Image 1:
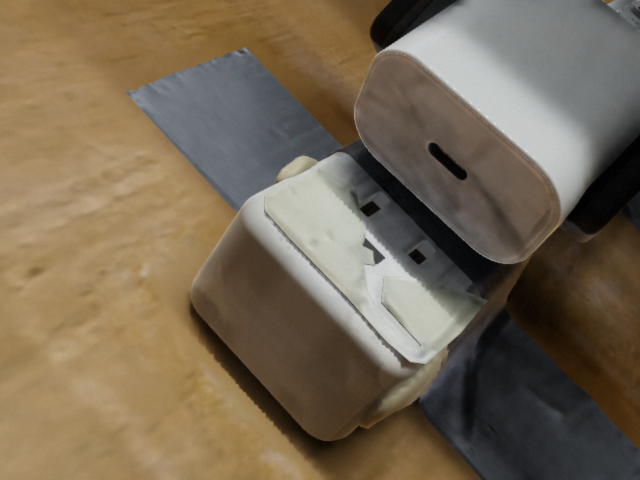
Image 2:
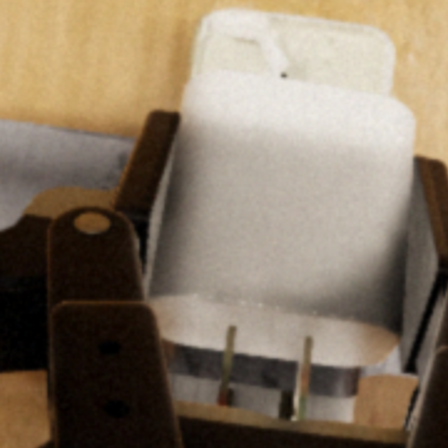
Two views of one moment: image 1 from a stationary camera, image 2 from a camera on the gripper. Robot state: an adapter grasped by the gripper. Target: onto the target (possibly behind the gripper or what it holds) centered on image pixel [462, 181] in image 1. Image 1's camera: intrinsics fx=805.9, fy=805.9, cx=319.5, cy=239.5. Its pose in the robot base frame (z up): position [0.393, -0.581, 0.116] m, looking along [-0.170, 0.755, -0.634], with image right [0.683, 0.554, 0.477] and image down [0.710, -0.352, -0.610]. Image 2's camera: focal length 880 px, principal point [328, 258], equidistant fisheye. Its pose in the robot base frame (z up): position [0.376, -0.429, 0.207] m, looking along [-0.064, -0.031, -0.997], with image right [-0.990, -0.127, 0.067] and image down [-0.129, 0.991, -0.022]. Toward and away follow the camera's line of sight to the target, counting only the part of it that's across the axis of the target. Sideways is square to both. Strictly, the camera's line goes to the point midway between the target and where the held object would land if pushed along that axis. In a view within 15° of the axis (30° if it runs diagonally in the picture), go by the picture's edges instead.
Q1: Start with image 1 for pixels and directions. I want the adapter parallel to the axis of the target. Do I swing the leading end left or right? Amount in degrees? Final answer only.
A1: left, 6°
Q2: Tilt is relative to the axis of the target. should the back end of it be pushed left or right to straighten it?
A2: right
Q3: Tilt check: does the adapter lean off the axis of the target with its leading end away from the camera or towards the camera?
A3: away
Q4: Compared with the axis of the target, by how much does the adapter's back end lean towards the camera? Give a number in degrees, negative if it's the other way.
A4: 20
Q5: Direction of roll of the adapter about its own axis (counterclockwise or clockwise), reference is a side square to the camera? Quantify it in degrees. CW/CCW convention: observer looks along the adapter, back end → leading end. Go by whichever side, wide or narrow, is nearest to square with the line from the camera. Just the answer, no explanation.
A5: clockwise, 12°
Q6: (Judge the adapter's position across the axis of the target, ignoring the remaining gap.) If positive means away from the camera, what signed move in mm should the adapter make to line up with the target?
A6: +3.8 mm
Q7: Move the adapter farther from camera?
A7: Yes
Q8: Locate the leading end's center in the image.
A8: [486, 148]
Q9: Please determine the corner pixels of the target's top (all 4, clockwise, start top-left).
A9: [339, 148], [446, 95], [566, 210], [484, 293]
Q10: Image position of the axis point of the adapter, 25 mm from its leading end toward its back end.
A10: [542, 65]
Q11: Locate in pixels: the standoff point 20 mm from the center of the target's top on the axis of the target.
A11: [522, 115]
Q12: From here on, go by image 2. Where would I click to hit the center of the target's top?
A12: [270, 271]
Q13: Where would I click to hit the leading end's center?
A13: [274, 251]
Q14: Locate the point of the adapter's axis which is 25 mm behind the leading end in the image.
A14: [291, 194]
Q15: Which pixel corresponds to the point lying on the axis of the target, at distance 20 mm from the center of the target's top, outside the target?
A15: [270, 271]
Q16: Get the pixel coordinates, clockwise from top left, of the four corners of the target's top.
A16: [190, 143], [380, 168], [350, 400], [159, 375]
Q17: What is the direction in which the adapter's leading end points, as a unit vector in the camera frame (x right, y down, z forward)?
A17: [-0.16, 0.36, 0.92]
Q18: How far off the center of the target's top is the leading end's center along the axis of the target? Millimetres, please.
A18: 11.4 mm
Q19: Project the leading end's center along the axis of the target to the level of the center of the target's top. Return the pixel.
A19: [274, 253]
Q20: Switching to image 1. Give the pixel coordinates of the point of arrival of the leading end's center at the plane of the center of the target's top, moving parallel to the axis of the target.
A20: [453, 185]
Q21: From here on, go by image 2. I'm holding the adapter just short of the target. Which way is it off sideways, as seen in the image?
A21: Right.
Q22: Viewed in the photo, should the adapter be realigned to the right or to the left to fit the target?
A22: Left
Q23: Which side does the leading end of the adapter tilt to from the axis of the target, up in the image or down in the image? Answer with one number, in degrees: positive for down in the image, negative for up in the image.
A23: 20
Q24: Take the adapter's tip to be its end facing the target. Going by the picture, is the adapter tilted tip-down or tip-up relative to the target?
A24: tip-down
